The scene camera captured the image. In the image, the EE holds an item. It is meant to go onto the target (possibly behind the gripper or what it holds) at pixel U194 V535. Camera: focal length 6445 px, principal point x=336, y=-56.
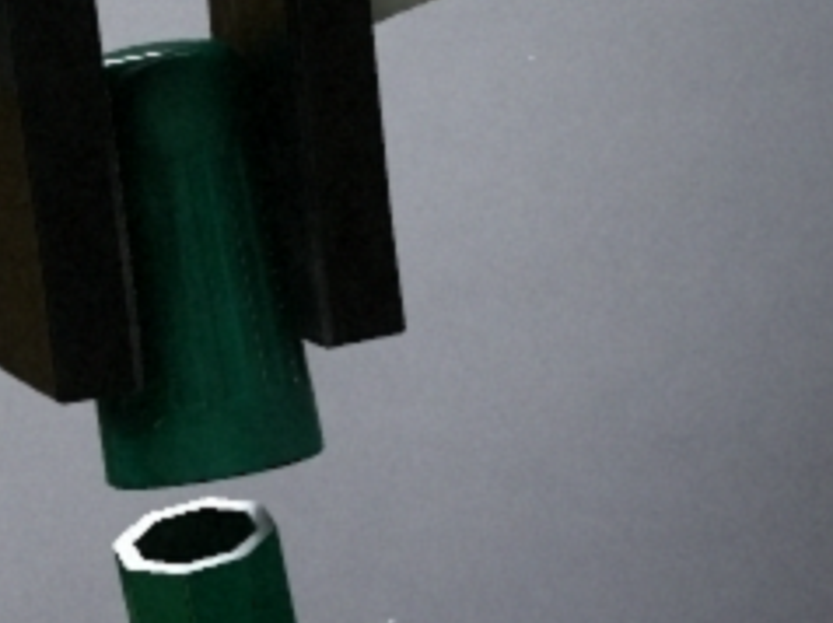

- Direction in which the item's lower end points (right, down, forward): [0.16, 0.99, 0.04]
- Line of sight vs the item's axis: 83°
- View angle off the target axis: 65°
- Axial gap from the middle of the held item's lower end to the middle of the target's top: 5.1 mm
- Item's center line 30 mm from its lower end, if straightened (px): x=142, y=114
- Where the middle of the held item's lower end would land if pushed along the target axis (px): x=226, y=527

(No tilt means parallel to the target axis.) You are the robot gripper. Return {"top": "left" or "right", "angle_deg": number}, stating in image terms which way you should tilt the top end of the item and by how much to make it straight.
{"top": "left", "angle_deg": 2}

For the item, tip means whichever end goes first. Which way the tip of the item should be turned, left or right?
It should be turned to the right.

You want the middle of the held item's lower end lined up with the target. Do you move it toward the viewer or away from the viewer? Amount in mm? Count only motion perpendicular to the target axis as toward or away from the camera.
Toward, 0.3 mm

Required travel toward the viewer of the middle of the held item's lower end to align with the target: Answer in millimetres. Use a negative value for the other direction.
0.3

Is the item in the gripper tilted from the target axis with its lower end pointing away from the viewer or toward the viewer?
Toward
